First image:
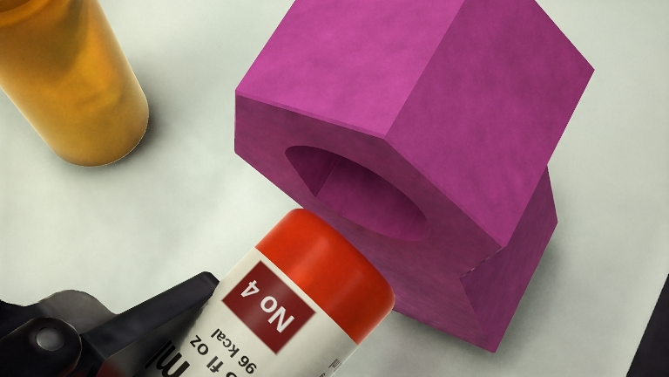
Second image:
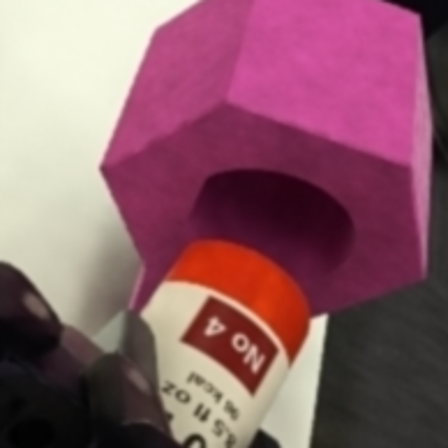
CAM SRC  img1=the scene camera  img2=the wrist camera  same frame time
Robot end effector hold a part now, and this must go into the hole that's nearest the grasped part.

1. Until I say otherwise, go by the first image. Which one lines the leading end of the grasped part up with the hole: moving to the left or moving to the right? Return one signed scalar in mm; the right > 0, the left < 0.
-5

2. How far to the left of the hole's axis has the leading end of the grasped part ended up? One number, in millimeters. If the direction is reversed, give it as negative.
-5

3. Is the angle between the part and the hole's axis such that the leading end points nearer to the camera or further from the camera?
nearer

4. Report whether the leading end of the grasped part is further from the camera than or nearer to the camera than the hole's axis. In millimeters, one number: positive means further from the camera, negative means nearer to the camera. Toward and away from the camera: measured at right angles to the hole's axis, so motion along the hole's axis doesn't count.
9

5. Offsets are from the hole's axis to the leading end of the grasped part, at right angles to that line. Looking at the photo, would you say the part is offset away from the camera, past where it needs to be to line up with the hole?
Yes

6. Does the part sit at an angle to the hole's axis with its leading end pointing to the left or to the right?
right

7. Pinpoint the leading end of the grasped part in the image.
(349, 250)

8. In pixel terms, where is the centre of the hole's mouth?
(355, 195)

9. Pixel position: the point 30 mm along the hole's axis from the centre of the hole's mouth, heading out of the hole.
(288, 310)

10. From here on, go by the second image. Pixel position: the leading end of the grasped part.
(244, 289)

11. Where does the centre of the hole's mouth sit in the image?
(265, 229)

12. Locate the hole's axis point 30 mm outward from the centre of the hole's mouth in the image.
(240, 351)

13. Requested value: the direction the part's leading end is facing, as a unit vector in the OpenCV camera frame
[0.38, -0.53, 0.76]

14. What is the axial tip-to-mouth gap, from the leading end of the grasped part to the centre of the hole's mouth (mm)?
9

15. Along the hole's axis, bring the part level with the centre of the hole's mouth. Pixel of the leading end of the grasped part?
(251, 254)

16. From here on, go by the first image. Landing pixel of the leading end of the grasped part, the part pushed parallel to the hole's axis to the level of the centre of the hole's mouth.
(368, 216)

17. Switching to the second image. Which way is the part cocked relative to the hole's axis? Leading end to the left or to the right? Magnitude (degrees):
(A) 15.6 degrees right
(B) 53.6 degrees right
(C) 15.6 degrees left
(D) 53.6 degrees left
A

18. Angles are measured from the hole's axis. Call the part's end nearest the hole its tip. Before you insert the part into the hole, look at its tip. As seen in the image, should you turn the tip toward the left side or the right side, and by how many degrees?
The left side, 15.6 degrees
